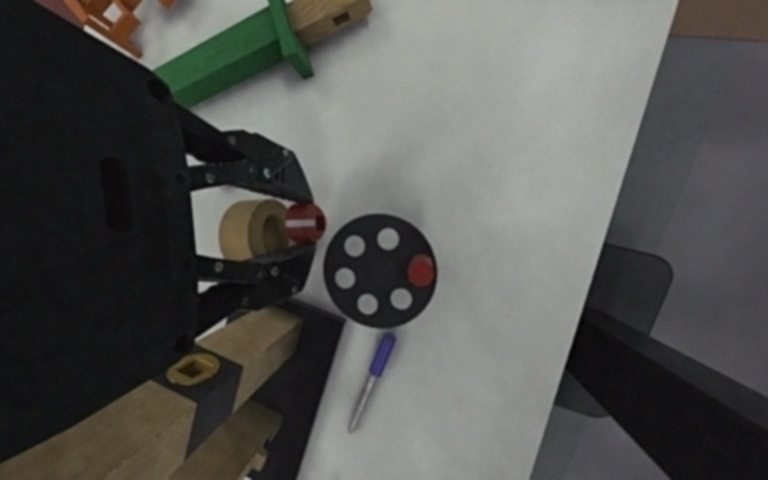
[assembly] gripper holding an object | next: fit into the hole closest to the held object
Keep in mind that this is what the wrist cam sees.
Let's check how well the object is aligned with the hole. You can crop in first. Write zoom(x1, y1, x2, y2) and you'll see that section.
zoom(200, 160, 340, 300)
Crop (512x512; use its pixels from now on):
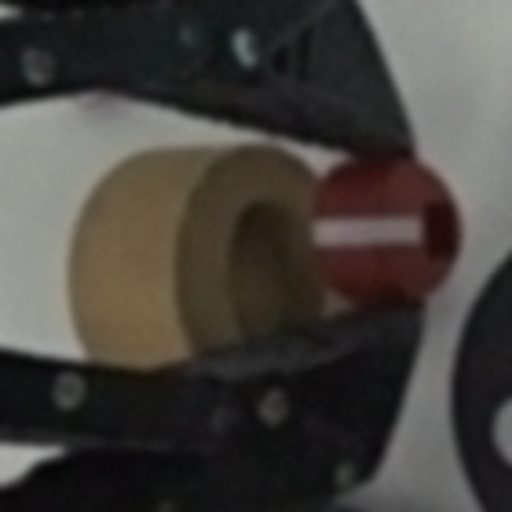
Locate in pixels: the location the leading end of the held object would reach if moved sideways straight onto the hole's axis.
[360, 278]
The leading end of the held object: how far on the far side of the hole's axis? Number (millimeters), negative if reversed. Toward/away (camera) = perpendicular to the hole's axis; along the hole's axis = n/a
-0.5
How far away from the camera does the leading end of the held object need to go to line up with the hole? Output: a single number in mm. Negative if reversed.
0.5
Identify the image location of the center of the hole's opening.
[279, 280]
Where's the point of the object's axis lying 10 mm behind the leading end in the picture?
[393, 230]
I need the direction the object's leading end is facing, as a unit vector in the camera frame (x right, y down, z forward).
[-0.95, 0.01, 0.30]
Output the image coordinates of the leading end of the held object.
[356, 232]
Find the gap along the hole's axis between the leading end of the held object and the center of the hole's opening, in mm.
20.8
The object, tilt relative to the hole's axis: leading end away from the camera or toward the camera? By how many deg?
8 degrees away
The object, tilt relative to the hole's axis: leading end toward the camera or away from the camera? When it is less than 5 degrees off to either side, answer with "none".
away
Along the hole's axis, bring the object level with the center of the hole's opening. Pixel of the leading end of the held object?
[275, 235]
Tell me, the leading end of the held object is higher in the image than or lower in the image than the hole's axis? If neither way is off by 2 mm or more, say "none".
higher
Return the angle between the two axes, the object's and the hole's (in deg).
8
